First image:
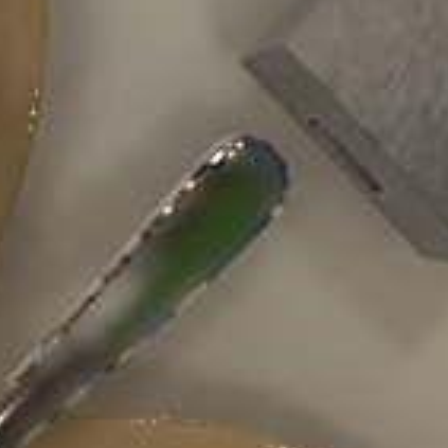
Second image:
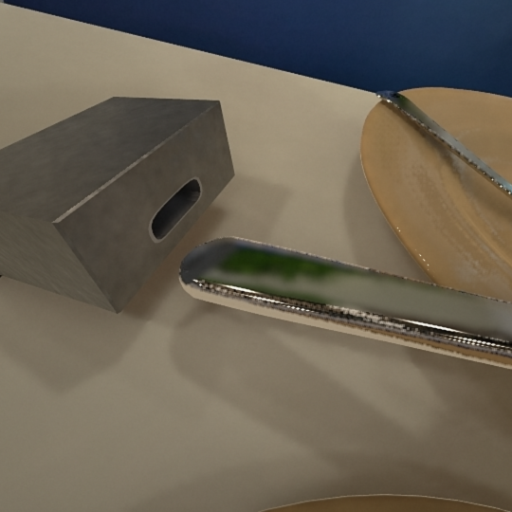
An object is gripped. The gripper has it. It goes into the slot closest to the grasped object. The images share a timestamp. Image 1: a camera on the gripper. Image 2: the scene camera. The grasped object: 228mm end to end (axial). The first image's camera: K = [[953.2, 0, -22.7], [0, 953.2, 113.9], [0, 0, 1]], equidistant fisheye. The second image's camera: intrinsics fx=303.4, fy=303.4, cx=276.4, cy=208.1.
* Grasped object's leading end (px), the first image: (273, 150)
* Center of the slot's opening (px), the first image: (346, 156)
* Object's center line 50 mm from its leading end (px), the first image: (94, 337)
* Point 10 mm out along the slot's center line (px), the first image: (313, 194)
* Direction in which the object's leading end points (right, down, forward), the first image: [0.71, -0.70, 0.07]
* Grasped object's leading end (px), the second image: (190, 257)
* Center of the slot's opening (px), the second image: (178, 206)
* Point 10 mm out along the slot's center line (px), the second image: (211, 212)
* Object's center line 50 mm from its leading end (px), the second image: (415, 311)
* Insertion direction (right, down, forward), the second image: [-0.94, -0.14, 0.32]
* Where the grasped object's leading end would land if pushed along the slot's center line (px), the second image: (162, 251)
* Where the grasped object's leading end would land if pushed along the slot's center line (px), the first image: (299, 121)
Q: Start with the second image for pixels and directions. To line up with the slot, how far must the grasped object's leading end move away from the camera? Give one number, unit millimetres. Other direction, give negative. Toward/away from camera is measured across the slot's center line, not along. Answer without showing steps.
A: +2
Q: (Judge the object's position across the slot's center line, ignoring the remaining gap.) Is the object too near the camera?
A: Yes
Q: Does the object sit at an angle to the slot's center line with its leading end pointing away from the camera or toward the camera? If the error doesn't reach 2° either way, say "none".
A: none
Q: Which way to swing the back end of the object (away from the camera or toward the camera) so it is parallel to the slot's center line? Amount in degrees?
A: Away, 1°
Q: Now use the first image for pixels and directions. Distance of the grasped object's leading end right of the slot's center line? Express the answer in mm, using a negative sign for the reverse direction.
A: -11
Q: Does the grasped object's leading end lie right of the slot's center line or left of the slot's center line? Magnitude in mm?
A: Left, 11 mm
